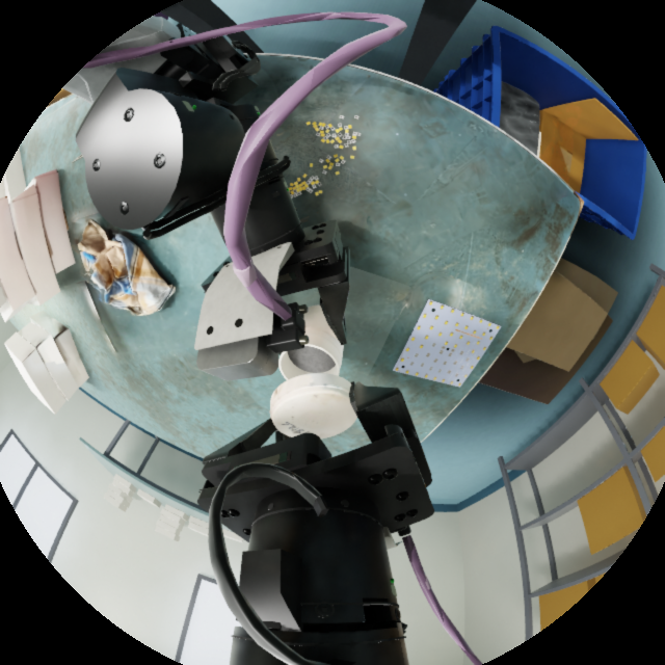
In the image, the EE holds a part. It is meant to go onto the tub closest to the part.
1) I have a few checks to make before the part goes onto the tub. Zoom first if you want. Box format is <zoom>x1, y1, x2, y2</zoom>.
<zoom>250, 290, 420, 460</zoom>
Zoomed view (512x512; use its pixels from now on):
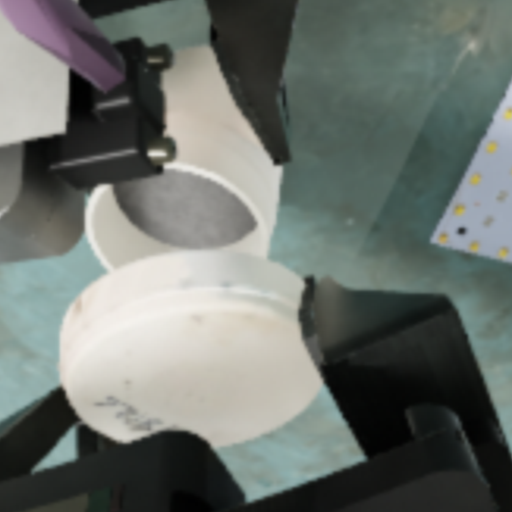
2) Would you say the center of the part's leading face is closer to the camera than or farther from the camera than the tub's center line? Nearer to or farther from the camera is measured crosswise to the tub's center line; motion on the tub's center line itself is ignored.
Closer
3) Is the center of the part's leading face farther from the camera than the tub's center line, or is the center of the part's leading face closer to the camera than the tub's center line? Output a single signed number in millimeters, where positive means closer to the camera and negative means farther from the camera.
7
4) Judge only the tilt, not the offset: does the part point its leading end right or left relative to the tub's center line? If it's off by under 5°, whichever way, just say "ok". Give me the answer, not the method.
Left
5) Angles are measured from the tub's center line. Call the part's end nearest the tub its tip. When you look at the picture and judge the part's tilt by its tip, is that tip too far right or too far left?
The tip is too far left.
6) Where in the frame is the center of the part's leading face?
[191, 336]
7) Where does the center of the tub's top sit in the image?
[175, 238]
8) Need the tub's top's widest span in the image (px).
186 px
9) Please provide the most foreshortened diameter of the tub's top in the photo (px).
135 px
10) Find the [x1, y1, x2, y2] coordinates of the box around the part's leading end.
[60, 246, 319, 405]
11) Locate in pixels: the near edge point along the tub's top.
[192, 166]
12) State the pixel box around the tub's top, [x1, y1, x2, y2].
[85, 162, 268, 302]
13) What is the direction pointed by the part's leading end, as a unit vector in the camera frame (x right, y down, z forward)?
[-0.15, -0.60, 0.79]
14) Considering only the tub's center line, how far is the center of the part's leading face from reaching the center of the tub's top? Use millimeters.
39 mm
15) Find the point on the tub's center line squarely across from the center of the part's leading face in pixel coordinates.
[146, 342]
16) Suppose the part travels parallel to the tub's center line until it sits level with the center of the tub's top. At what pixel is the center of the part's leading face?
[215, 230]
